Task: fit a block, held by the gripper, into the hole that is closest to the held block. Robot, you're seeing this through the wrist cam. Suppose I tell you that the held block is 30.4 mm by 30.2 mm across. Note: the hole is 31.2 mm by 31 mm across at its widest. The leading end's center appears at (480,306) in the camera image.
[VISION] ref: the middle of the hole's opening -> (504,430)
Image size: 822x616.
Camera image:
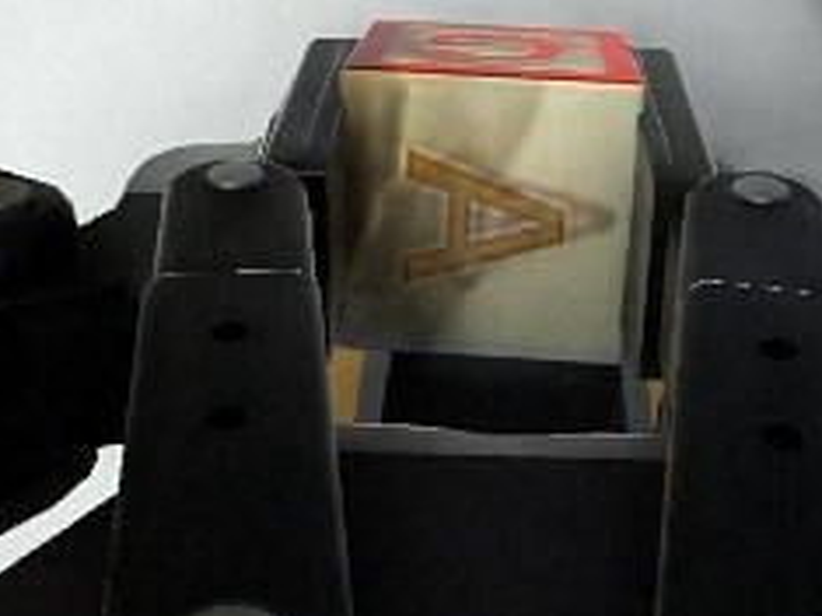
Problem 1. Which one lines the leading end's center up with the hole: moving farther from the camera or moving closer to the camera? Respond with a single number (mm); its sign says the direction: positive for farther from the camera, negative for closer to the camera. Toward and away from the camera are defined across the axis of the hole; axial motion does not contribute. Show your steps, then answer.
Leading end at (480,306), hole at (504,430)
Gap along the axis ≈ 20.7 mm
Pushed straight in, it lands at (470,440)
Its miss has a component of 12.5 px closer to the camera
Scale that way ≈ 5.46 px/mm
Offset = 12.5 / 5.46 = 2.3 mm
So: 2.3
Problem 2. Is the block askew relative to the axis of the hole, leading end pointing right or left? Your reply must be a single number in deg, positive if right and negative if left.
1
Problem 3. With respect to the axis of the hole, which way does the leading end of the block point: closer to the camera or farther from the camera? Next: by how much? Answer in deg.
15 deg closer
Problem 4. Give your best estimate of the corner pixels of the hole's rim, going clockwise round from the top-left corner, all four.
(390,345), (620,360), (637,530), (368,512)
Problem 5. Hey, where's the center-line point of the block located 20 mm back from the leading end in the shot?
(490,139)
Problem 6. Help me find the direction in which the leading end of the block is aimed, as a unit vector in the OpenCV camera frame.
[-0.04, 0.96, 0.29]
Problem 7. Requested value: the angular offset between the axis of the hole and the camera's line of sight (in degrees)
48
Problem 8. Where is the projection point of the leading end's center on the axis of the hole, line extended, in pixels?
(516,297)
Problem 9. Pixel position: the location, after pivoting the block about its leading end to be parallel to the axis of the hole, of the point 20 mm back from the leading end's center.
(491,158)
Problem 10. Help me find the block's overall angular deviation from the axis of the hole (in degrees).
15
